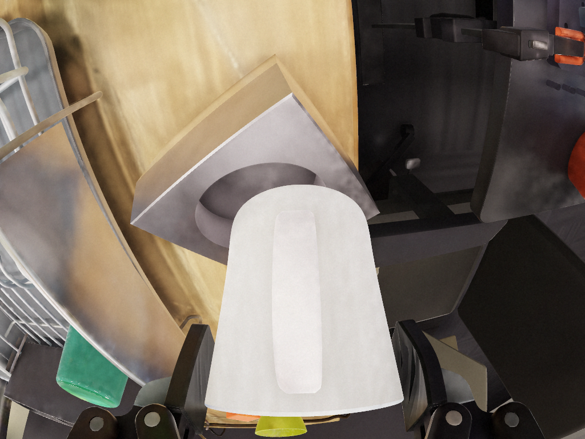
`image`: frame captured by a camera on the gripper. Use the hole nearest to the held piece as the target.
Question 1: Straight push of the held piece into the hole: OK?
No. Tilt the held piece's tail end 13° right, pivoting on its leading end. Shift the held piece 16 mm left and 4 mm closer to the camera. Then slide it straight in.
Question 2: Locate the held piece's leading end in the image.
[299, 225]
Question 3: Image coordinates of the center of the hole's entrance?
[263, 213]
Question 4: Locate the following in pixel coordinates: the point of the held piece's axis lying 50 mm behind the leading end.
[302, 327]
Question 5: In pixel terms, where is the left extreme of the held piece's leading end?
[238, 230]
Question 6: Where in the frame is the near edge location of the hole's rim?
[247, 166]
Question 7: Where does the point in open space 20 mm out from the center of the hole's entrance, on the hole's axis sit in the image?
[271, 248]
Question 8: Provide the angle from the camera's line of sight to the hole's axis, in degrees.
53°
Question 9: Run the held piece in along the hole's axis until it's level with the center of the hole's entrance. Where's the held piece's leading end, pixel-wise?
[294, 210]
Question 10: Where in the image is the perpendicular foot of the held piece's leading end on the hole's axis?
[266, 229]
